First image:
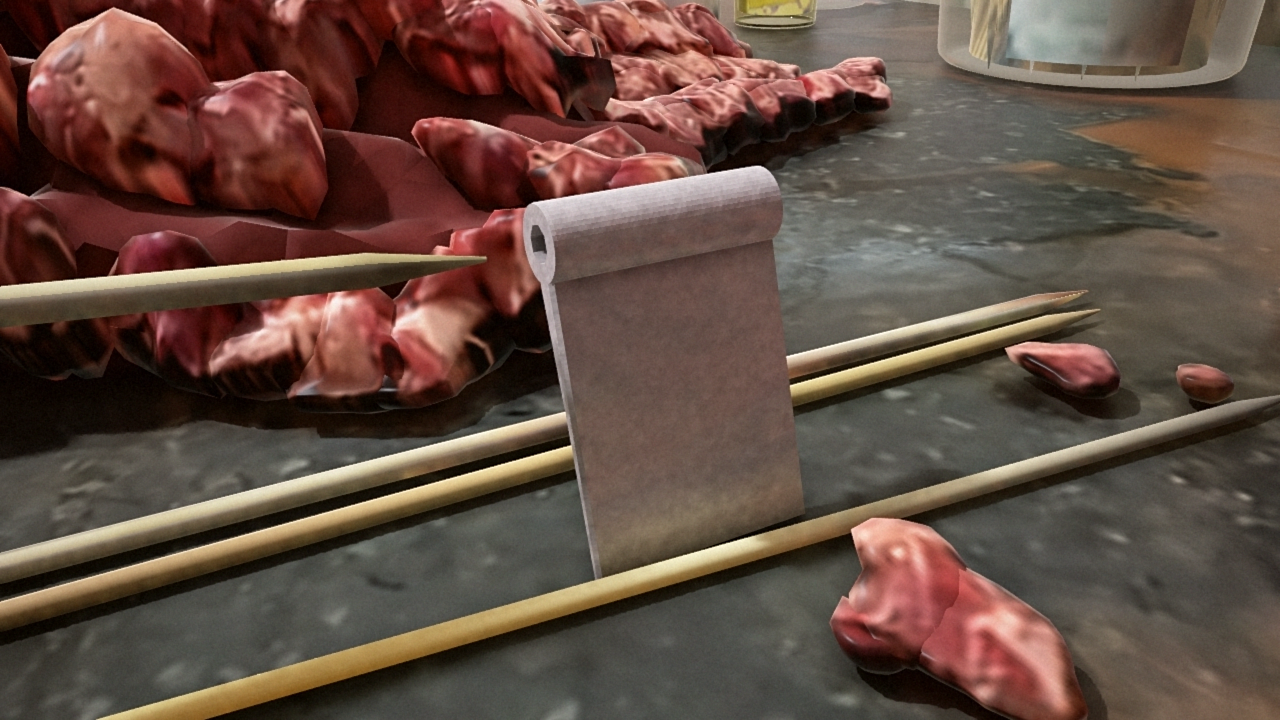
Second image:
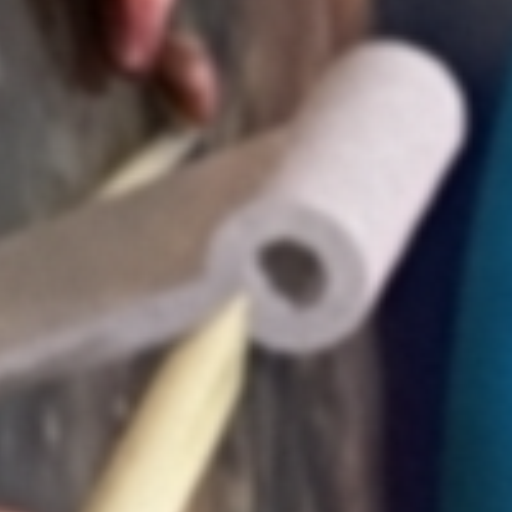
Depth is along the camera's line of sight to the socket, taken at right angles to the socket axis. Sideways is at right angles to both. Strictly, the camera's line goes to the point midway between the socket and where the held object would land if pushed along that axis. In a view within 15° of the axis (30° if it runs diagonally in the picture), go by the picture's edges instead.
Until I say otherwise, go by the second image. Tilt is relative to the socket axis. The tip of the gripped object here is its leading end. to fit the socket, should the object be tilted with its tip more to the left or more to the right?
right
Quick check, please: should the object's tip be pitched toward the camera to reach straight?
Yes
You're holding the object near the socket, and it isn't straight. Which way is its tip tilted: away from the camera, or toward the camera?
away
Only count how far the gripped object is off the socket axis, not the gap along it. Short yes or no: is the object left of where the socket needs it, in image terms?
Yes
